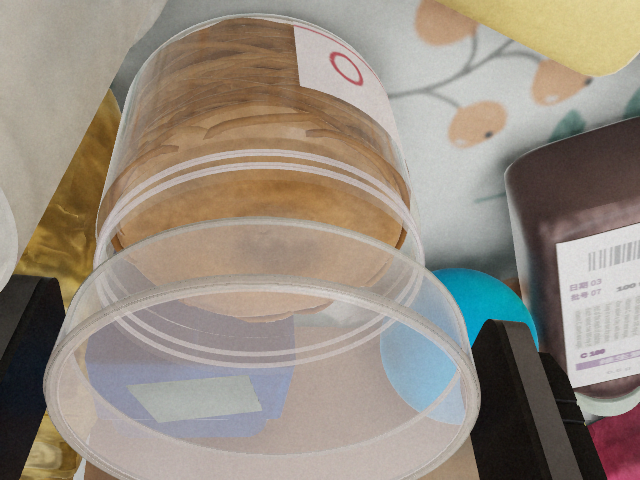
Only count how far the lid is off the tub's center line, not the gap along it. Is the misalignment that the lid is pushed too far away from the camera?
No
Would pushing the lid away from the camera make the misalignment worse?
No
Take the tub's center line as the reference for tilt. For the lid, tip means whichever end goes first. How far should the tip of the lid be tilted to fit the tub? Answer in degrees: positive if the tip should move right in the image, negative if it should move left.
-4°
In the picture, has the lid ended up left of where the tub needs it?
No
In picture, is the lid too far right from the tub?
Yes
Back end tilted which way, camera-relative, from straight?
Toward the camera.
